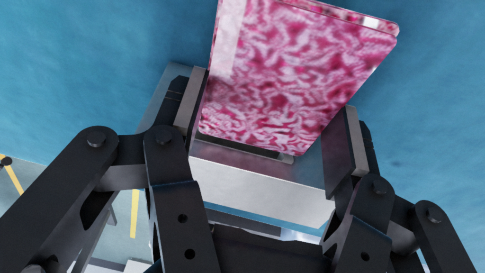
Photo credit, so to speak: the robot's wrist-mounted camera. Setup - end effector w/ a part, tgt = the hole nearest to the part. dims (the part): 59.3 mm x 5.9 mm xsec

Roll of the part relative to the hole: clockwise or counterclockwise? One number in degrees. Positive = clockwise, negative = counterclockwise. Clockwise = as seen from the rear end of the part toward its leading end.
-2
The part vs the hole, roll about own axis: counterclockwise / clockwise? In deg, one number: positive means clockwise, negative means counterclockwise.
-2
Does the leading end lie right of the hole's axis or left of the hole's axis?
right
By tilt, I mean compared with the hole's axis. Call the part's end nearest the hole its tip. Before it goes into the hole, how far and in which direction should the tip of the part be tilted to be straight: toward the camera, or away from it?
6° toward the camera
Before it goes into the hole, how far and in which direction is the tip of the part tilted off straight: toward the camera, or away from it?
6° away from the camera
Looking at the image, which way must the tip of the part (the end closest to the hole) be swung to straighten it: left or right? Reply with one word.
right
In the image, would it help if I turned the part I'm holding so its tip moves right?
Yes
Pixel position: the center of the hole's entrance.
x=229, y=140
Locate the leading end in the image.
x=251, y=140
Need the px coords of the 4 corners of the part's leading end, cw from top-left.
x=202, y=124, x=300, y=147, x=299, y=156, x=199, y=133
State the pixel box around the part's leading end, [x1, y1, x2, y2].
[199, 124, 300, 156]
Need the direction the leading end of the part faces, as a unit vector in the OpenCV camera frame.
[-0.20, 0.49, 0.85]
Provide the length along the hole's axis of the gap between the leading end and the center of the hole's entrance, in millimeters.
5
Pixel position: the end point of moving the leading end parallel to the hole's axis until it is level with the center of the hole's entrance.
x=249, y=145
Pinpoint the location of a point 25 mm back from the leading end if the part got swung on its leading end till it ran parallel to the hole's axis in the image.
x=262, y=111
